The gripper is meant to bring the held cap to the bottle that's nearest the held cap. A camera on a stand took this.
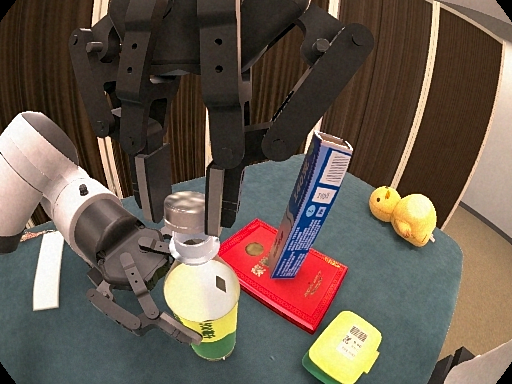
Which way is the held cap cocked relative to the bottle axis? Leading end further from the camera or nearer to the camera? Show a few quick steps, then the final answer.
Leading end at (188, 220)
10 mm back along its center line: (189, 204)
If it were straight, that would be at (187, 206)
The difference has a component of 2.1 px further from the camera
At about 1.12 px/mm, that's 2.1 / 1.12 = 1.9 mm
Its rear end leans asin(1.9 / 10) = 11° that way, so its leading end points nearer to the camera
Answer: nearer
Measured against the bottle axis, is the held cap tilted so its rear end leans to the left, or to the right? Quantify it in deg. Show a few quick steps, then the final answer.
Leading end at (188, 220)
10 mm back along its center line: (189, 204)
If it were straight, that would be at (187, 206)
The difference has a component of 2.1 px to the right
At about 1.87 px/mm, that's 2.1 / 1.87 = 1.1 mm
Its rear end leans asin(1.1 / 10) = 6° that way, so its leading end points to the left
Answer: right, 6 degrees
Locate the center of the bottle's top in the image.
(192, 231)
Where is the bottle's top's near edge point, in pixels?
(194, 246)
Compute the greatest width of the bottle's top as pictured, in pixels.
41 px
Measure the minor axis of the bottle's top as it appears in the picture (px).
29 px
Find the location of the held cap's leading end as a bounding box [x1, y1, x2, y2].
[163, 209, 213, 234]
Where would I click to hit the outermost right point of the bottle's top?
(213, 228)
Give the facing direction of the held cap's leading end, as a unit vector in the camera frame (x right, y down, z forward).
[-0.15, 0.93, 0.34]
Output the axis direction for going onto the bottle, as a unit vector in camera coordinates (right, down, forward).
[-0.10, 0.84, 0.54]
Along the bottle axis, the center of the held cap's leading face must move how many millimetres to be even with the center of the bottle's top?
10.3 mm
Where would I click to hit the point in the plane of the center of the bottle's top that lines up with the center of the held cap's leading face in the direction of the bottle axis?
(190, 234)
